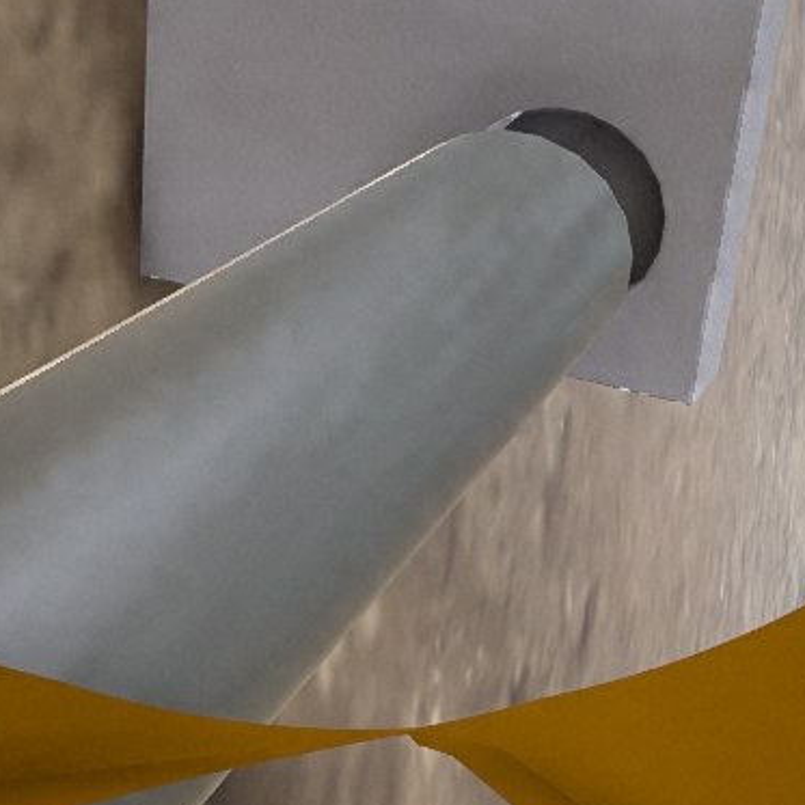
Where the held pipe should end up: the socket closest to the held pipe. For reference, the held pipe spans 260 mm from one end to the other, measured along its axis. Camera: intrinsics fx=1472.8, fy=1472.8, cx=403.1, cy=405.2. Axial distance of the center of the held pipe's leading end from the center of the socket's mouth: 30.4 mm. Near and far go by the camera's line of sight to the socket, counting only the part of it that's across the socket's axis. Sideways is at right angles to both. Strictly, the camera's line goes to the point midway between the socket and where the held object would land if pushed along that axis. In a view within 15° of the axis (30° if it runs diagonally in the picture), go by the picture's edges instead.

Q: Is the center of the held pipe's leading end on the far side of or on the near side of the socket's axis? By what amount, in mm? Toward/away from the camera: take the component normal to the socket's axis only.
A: near side, 5.8 mm
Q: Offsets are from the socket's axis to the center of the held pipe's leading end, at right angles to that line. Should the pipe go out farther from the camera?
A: Yes
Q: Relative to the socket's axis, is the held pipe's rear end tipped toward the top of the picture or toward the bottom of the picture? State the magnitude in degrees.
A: down, 3°
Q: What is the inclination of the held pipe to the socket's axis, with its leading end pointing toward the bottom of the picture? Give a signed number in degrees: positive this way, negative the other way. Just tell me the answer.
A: -3
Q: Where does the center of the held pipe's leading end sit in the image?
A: [508, 246]
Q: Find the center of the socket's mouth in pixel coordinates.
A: [553, 213]
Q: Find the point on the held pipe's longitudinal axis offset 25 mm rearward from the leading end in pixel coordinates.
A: [420, 318]
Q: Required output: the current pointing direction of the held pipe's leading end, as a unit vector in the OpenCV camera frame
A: [0.38, -0.35, 0.86]
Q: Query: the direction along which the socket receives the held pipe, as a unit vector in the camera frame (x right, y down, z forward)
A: [0.41, -0.30, 0.86]
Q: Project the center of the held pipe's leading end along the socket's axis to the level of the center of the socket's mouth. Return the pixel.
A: [594, 195]
